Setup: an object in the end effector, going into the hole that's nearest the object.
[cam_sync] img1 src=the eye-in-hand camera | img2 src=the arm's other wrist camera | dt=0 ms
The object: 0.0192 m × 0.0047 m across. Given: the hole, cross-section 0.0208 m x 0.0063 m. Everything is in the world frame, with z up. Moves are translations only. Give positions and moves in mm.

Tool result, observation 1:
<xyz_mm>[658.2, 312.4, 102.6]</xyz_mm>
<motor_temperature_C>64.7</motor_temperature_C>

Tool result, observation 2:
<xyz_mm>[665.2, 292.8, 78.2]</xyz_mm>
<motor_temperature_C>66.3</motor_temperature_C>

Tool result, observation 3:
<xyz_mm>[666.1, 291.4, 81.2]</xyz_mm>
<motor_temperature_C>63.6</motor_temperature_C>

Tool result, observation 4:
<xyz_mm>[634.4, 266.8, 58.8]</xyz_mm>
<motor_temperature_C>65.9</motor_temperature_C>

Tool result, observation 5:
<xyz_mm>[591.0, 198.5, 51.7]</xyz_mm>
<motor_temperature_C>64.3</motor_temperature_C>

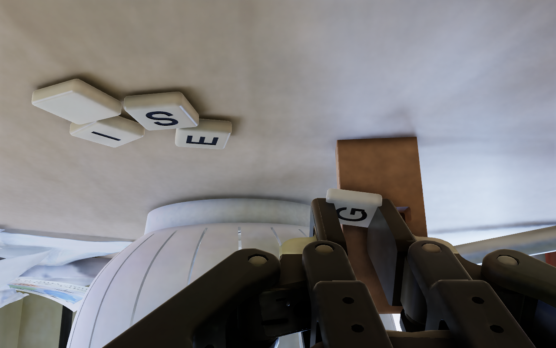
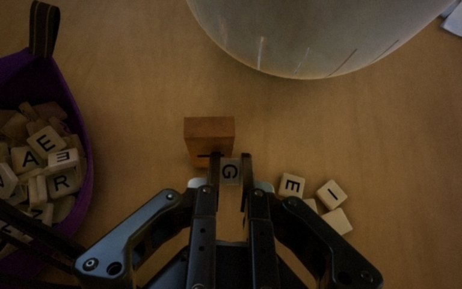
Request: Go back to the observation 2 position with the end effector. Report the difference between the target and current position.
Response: [74.2, 94.3, 26.5]
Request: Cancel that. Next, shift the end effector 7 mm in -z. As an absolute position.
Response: [591.0, 198.5, 44.7]
